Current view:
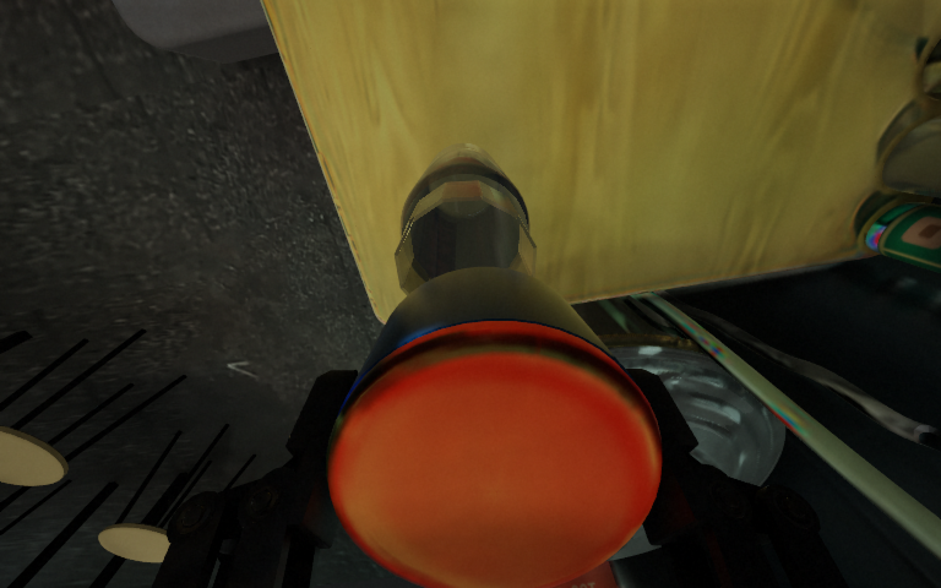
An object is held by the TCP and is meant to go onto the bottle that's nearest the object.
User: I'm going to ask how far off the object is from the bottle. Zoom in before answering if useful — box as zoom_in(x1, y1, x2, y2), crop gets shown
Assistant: zoom_in(220, 50, 700, 530)
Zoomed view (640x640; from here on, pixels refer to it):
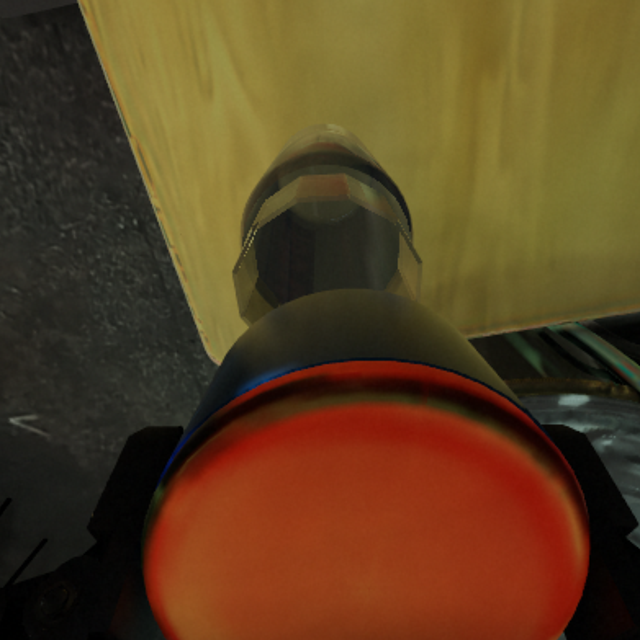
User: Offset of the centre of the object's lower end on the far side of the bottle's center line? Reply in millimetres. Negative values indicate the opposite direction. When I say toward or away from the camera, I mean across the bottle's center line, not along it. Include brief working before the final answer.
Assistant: Leading end at (350, 422), bottle at (328, 290)
Gap along the axis ≈ 40.7 mm
Pushed straight on, it lands at (342, 331)
Its miss has a component of 41.6 px to the far side
Scale that way ≈ 2.89 px/mm
Offset = 41.6 / 2.89 = 14.4 mm
Answer: 14.4
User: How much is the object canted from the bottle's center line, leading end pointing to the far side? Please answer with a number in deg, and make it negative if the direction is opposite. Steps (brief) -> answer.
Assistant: If it were straight, the object would be seen about 44° from end-on
It's seen about 31° from end-on
Its back end leans 44 - 31 = 13° to the near side, so its leading end points to the far side
Answer: 13
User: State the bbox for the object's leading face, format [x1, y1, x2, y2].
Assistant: [211, 287, 488, 532]
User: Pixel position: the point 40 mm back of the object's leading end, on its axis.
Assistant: (367, 581)
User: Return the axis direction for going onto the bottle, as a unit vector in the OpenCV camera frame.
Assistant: [-0.03, -0.50, 0.87]
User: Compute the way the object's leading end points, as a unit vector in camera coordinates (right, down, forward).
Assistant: [-0.02, -0.30, 0.95]
